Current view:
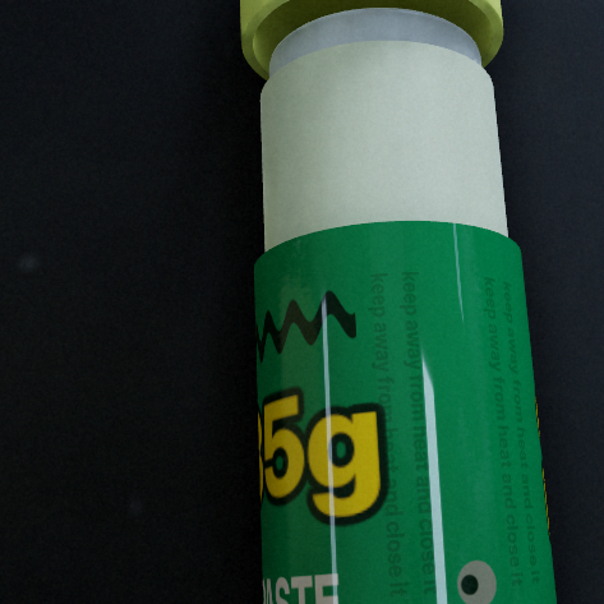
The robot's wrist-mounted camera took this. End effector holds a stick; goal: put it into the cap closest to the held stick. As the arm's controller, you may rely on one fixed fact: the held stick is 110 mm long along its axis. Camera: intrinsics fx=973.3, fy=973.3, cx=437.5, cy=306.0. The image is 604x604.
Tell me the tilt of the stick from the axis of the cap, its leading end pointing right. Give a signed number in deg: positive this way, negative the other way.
0

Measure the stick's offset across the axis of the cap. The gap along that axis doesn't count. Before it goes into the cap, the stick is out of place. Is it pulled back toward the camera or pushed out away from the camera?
Pushed out

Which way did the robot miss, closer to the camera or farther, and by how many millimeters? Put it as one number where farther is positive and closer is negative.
+2.0 mm

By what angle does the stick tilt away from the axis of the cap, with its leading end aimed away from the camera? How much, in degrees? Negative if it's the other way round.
1
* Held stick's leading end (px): (375, 62)
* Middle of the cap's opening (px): (373, 47)
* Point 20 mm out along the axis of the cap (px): (385, 210)
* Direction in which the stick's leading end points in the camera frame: [-0.07, -0.96, 0.25]

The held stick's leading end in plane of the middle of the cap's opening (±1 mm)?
Yes
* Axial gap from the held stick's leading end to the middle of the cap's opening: 0.9 mm
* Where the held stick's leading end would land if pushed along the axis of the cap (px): (374, 55)
